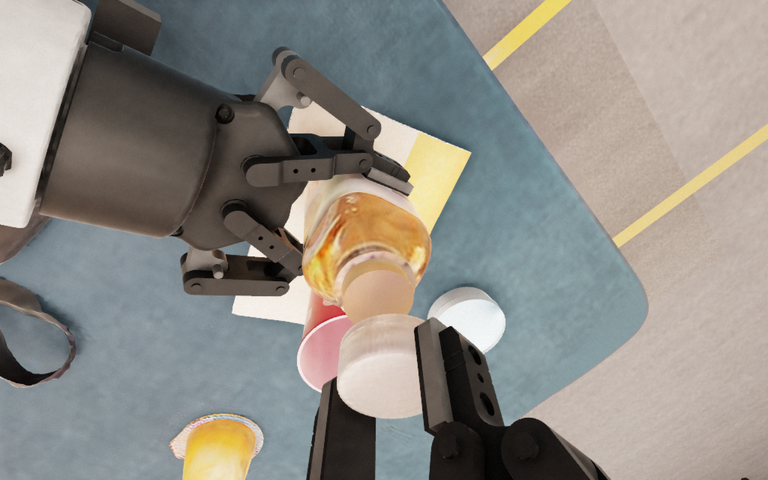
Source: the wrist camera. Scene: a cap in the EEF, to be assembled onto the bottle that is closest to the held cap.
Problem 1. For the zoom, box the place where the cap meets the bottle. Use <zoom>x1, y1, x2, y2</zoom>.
<zoom>280, 210, 470, 400</zoom>
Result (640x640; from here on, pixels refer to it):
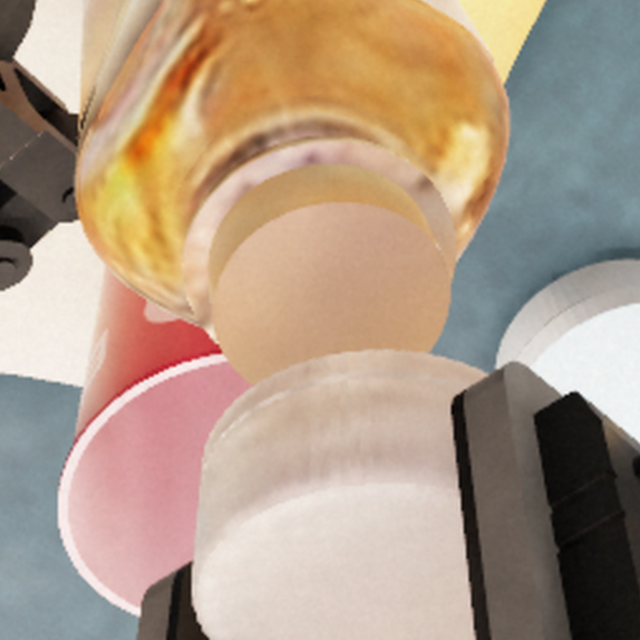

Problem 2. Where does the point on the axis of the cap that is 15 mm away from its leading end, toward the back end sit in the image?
(381, 589)

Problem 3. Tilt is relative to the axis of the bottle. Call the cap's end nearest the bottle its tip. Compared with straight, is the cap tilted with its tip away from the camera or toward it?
It's tilted with its tip toward the camera.

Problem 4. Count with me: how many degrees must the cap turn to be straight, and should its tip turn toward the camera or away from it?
7 degrees, away from the camera.

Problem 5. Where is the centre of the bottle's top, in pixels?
(334, 307)

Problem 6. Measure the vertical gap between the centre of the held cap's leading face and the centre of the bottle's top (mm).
30 mm

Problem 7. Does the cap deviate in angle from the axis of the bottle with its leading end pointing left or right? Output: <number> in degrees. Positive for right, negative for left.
10

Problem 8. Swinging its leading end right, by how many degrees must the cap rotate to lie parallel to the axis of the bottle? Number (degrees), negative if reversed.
-10

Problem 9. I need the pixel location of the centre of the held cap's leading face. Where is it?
(376, 469)

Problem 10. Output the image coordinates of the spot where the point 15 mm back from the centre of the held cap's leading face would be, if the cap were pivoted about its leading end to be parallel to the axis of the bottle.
(402, 573)

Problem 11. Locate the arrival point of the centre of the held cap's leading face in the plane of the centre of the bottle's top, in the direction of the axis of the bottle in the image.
(334, 307)

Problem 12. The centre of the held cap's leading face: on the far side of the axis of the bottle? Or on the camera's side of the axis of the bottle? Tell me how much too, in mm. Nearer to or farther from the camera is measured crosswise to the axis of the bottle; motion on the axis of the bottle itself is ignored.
0 mm

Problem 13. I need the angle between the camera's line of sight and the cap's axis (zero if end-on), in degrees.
52 deg

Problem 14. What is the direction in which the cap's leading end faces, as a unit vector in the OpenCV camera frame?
[-0.02, -0.59, 0.81]
